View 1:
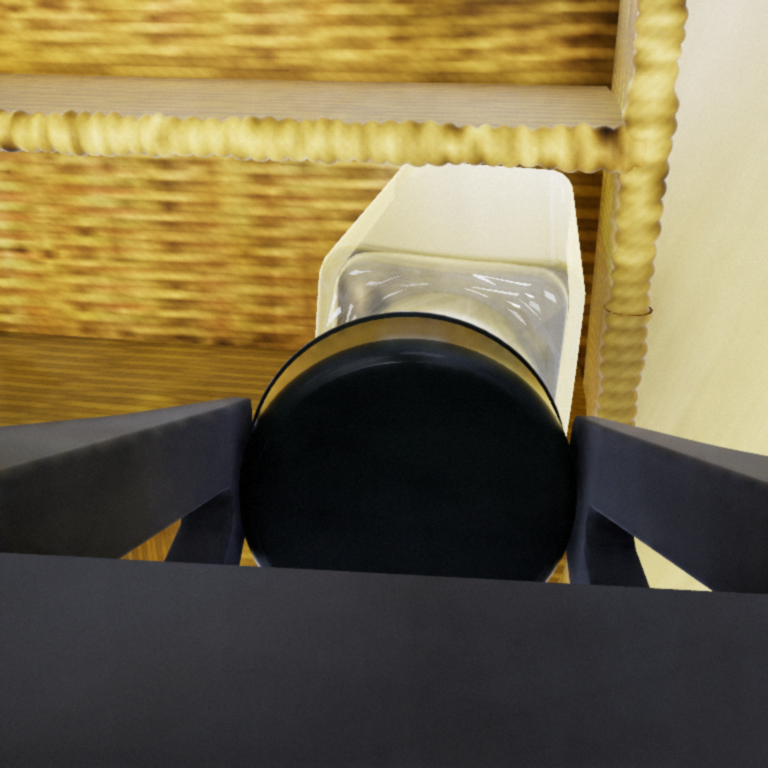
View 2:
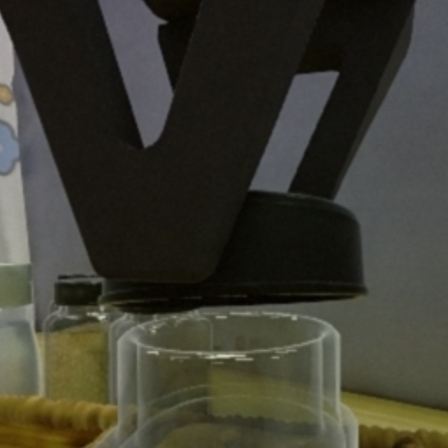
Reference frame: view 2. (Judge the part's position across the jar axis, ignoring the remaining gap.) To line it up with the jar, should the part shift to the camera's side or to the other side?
the other side
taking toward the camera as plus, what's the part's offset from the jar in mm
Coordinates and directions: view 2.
+2.5 mm
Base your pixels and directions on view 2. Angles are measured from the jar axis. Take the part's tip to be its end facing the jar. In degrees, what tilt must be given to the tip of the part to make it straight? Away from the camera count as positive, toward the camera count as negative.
+10°
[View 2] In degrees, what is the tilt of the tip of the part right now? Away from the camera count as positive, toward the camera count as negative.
-10°
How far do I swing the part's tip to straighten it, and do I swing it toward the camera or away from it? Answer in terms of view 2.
10°, away from the camera
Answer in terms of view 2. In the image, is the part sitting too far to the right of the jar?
Yes
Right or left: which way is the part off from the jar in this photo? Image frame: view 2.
It's off to the right.
